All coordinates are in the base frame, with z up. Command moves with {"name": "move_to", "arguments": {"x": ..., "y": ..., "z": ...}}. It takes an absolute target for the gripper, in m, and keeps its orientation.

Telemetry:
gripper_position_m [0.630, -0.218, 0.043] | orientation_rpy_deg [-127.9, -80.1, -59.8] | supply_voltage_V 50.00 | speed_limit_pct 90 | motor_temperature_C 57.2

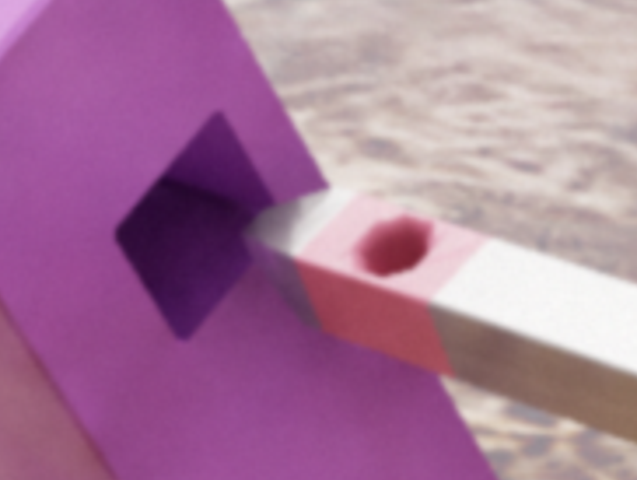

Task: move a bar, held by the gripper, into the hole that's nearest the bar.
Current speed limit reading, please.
90%
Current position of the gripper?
[0.630, -0.218, 0.043]
